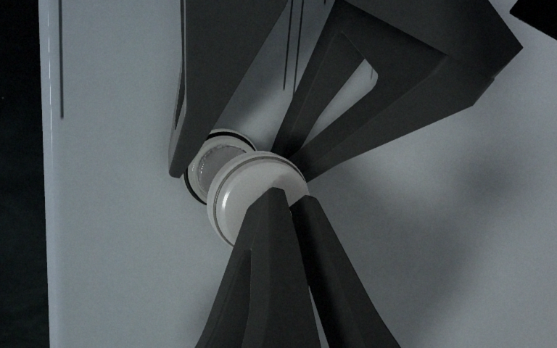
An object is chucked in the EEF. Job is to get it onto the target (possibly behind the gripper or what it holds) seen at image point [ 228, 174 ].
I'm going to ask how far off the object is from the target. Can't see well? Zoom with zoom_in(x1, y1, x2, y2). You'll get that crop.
zoom_in(160, 80, 350, 270)
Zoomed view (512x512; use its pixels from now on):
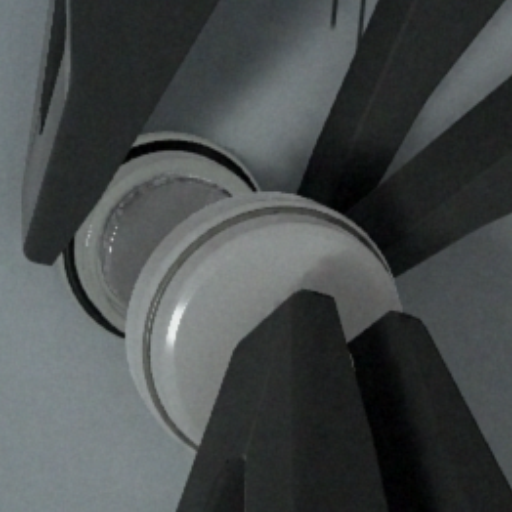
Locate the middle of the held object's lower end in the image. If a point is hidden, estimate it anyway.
(258, 324)
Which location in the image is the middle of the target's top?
(182, 254)
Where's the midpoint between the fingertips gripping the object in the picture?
(327, 324)
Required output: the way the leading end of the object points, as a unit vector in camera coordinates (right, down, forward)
[-0.36, -0.22, 0.91]
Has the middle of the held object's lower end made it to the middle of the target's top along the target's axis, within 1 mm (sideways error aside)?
No
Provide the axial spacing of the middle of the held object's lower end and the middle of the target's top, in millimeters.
25.9 mm
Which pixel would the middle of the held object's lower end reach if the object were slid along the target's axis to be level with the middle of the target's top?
(191, 265)
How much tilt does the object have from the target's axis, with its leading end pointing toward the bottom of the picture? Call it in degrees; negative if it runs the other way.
1
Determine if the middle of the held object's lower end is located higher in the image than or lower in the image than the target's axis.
Lower
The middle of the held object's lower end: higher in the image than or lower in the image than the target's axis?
Lower
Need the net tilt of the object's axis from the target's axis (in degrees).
2°
